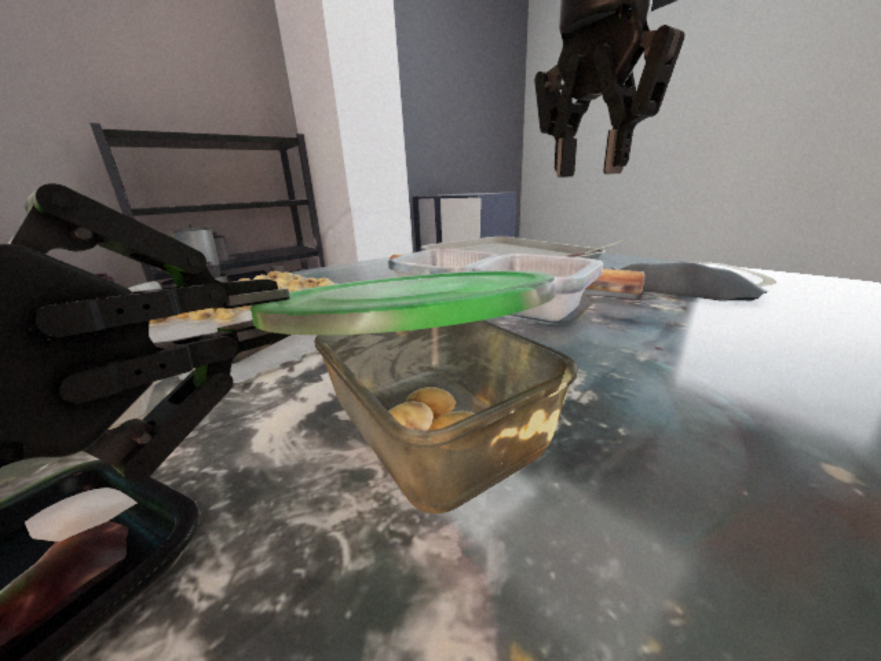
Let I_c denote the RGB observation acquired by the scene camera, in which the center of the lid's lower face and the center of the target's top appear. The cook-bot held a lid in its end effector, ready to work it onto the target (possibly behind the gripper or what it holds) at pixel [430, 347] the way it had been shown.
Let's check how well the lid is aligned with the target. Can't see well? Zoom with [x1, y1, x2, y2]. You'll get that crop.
[140, 100, 620, 580]
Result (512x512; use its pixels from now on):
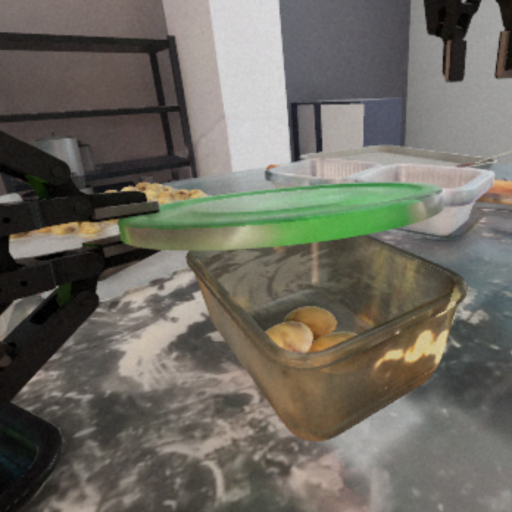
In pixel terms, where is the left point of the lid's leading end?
(135, 227)
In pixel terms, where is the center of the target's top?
(310, 263)
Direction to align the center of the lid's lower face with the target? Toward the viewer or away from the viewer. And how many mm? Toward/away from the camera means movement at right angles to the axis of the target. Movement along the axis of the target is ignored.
Unclear from this view: probably between 9 mm toward and 1 mm away. I'd look again from closer, or from another side.
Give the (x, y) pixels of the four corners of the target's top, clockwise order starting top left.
(177, 248), (319, 214), (487, 283), (287, 378)
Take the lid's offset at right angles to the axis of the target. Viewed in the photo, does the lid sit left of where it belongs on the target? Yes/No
Yes
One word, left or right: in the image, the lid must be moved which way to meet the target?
right
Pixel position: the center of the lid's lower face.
(287, 213)
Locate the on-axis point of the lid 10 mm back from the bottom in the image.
(285, 198)
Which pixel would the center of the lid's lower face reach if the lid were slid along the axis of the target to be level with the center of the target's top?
(291, 262)
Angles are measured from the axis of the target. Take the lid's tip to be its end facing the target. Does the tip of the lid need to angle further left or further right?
Further left
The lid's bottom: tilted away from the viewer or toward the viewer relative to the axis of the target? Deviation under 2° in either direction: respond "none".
Toward
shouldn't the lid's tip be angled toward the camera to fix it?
no
